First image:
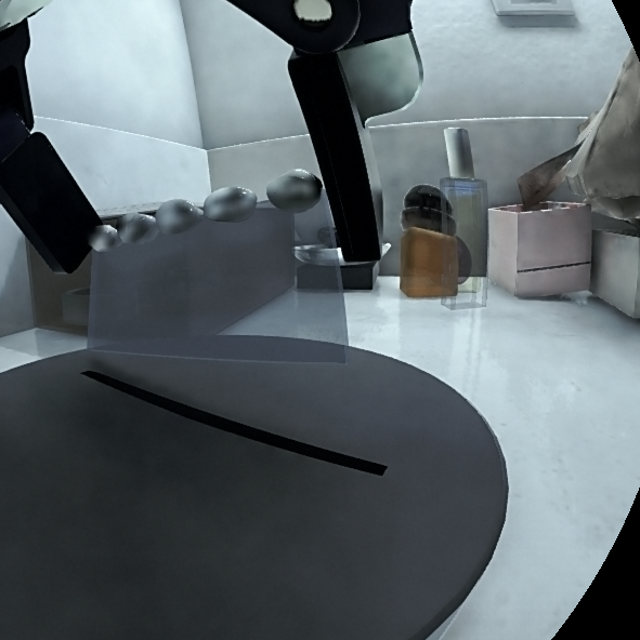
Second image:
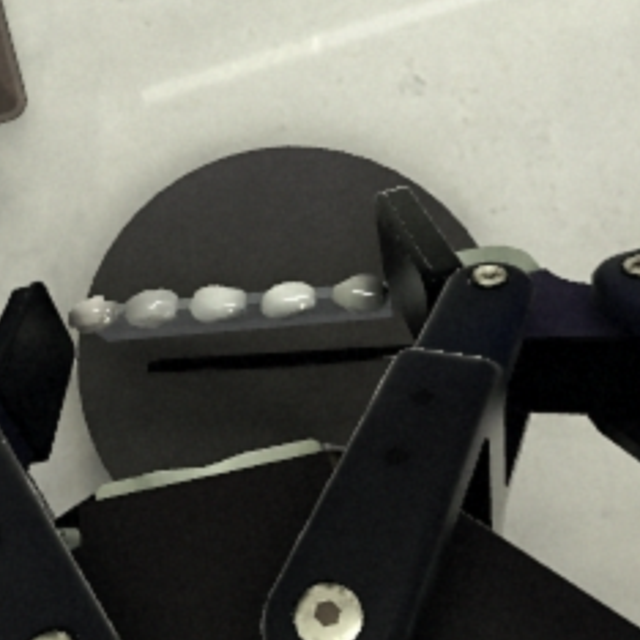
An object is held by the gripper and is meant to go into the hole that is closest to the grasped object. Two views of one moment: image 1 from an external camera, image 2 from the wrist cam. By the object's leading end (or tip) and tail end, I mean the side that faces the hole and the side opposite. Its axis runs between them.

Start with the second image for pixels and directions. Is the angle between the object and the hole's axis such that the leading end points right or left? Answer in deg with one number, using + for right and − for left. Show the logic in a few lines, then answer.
Leading end at (242, 326)
30 mm back along its center line: (215, 304)
If it were straight, that would be at (233, 321)
The difference has a component of 18.2 px left
At about 4.6 px/mm, that's 18.2 / 4.6 = 4.0 mm
Its tail end leans asin(4.0 / 30) = 8° that way, so its leading end points right
Final answer: 8
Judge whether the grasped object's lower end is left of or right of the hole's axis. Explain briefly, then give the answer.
Leading end at (242, 326), hole at (286, 359)
Gap along the axis ≈ 6.6 mm
Pushed straight in, it lands at (244, 326)
Its miss has a component of 42.6 px left
Scale that way ≈ 3.69 px/mm
Offset = 42.6 / 3.69 = 11.5 mm
Final answer: Left
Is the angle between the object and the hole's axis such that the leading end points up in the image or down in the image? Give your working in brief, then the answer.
Leading end at (242, 326)
30 mm back along its center line: (215, 304)
If it were straight, that would be at (233, 321)
The difference has a component of 17.5 px up in the image
At about 4.62 px/mm, that's 17.5 / 4.62 = 3.8 mm
Its tail end leans asin(3.8 / 30) = 7° that way, so its leading end points down in the image
Final answer: Down
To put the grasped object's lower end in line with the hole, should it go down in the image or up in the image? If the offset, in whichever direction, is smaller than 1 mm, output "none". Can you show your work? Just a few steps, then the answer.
Leading end at (242, 326), hole at (286, 359)
Gap along the axis ≈ 6.6 mm
Pushed straight in, it lands at (244, 326)
Its miss has a component of 33.1 px up in the image
Scale that way ≈ 3.68 px/mm
Offset = 33.1 / 3.68 = 9.0 mm
Final answer: Down
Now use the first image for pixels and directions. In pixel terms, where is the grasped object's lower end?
(185, 359)
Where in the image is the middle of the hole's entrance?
(193, 413)
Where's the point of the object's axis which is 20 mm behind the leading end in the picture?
(180, 270)
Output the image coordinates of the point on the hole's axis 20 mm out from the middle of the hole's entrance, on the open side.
(190, 314)
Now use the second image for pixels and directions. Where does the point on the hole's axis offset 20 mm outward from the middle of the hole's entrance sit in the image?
(287, 361)
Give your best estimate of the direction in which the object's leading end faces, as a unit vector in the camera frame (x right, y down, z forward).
[0.24, 0.17, 0.96]
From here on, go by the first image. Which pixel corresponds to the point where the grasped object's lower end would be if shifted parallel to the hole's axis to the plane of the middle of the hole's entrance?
(185, 386)
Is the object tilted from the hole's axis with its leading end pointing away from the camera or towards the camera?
Towards
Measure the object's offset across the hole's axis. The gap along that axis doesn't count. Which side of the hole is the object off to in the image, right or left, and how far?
Left, 1.6 mm
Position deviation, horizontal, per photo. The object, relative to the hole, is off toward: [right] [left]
Left
